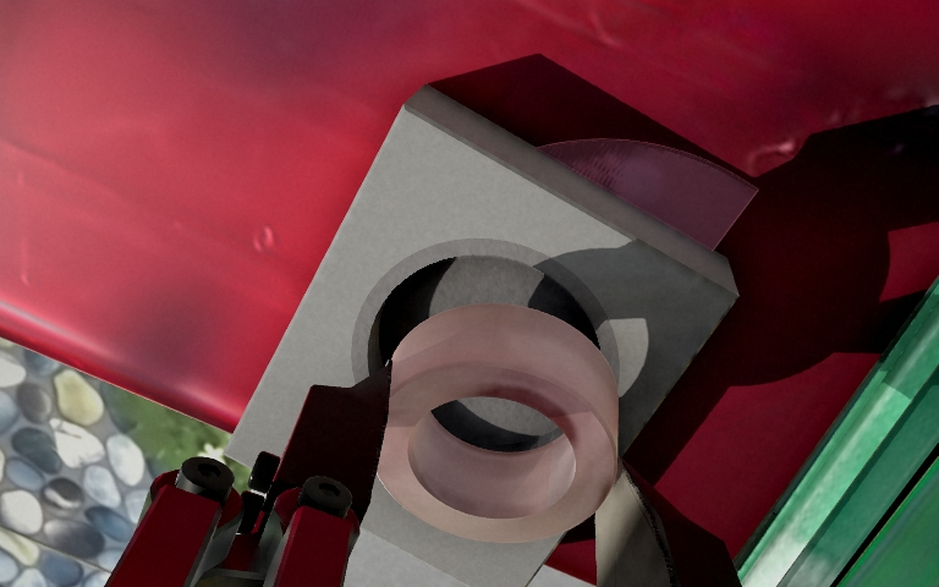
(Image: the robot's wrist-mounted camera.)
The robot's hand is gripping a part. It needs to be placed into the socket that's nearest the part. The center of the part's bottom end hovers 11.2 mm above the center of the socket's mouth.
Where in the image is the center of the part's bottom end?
(501, 395)

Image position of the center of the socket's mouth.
(483, 366)

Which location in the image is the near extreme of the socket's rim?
(511, 259)

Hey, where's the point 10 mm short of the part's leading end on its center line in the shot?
(495, 433)

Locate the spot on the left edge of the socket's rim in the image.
(369, 335)

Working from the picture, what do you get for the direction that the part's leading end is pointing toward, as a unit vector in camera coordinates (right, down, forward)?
[0.13, -0.58, 0.81]

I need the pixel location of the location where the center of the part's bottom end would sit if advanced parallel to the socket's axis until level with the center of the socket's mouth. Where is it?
(507, 368)

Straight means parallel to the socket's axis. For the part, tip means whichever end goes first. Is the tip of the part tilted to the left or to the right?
The tip is tilted to the left.

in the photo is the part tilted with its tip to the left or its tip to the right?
left

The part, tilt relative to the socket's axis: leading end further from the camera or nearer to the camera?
nearer

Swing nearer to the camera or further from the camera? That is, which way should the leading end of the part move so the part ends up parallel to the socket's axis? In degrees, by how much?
14° further

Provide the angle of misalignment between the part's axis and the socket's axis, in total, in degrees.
14
